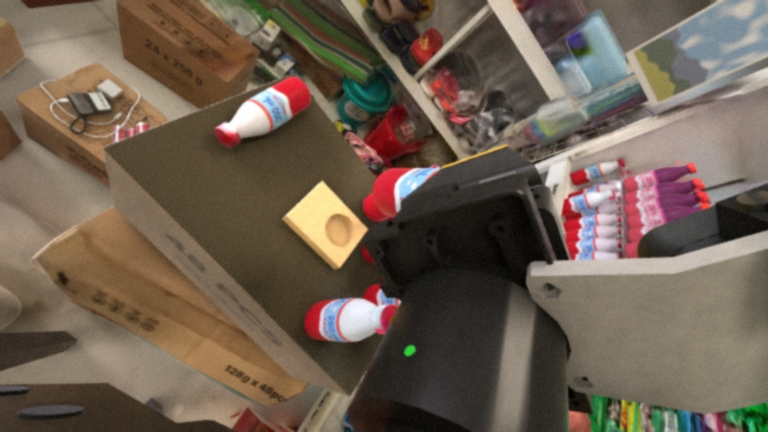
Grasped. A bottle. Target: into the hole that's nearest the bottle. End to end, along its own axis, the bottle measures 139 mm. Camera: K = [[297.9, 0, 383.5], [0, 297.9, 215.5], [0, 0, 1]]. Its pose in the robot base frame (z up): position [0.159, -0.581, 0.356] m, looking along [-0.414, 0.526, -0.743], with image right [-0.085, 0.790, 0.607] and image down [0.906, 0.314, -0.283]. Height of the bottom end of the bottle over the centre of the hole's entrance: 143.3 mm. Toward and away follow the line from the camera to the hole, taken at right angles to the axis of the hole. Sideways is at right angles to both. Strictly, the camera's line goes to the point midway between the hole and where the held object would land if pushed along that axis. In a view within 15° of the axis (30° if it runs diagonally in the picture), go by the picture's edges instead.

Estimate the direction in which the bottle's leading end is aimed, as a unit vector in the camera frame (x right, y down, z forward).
[-0.45, -0.14, 0.88]
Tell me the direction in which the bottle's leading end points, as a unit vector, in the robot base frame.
[-0.45, 0.06, -0.89]
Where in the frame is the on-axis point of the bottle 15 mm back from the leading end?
[400, 192]
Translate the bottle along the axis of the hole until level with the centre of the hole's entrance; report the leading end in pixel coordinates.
[325, 228]
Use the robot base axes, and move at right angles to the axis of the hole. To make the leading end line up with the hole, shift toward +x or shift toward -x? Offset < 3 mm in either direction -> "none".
-x
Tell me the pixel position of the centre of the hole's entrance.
[340, 230]
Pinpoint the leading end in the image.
[392, 191]
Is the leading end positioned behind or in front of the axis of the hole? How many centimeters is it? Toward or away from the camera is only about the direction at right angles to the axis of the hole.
2.0 cm in front
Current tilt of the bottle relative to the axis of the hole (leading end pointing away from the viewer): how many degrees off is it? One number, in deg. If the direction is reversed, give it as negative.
21.2
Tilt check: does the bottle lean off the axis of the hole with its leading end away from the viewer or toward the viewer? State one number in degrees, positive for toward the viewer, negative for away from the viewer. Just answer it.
-21.2
